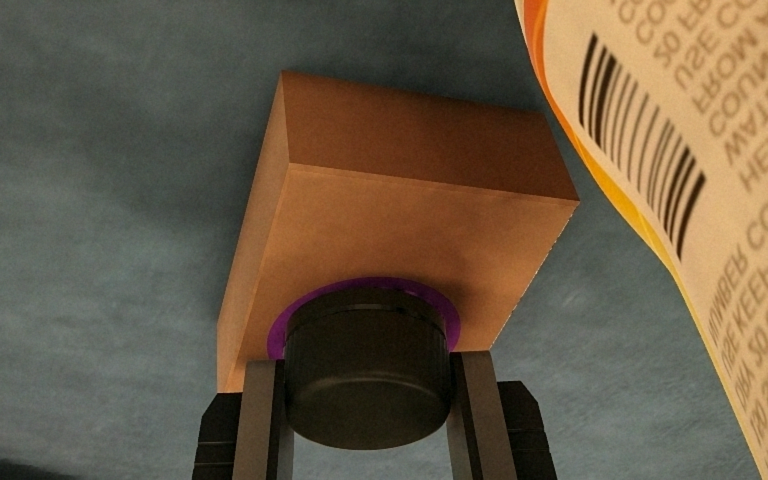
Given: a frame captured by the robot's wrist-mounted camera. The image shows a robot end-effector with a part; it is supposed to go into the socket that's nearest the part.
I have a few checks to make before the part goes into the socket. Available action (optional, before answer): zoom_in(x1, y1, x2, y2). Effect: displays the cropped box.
zoom_in(190, 140, 530, 480)
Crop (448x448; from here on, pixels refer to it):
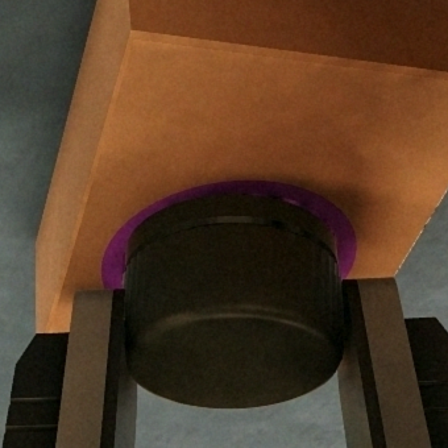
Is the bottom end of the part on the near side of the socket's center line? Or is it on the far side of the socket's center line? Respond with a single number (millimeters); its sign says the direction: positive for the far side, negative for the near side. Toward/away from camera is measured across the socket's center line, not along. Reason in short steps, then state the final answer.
Leading end at (231,252), socket at (230,264)
Gap along the axis ≈ 2.1 mm
Pushed straight in, it lands at (229,240)
Its miss has a component of 24.3 px to the near side
Scale that way ≈ 4.29 px/mm
Offset = 24.3 / 4.29 = 5.7 mm
Answer: -5.7
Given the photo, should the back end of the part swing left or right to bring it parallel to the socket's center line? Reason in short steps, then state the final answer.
Leading end at (231,252)
10 mm back along its center line: (232,316)
If it were straight, that would be at (240,312)
The difference has a component of 8.6 px left
At about 7.58 px/mm, that's 8.6 / 7.58 = 1.1 mm
Its back end leans asin(1.1 / 10) = 6° that way, so its leading end points right
Answer: Right
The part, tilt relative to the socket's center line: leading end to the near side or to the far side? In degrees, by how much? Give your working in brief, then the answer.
If it were straight, the part would be seen about 53° from end-on
It's seen about 58° from end-on
Its back end leans 58 - 53 = 5° to the far side, so its leading end points to the near side
Answer: 5 degrees to the near side
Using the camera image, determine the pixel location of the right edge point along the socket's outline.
(338,248)
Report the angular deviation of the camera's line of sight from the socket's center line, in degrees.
54
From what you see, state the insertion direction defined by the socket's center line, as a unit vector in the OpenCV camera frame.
[-0.13, -0.72, 0.68]
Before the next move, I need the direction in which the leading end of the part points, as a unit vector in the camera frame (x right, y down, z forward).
[-0.02, -0.79, 0.62]
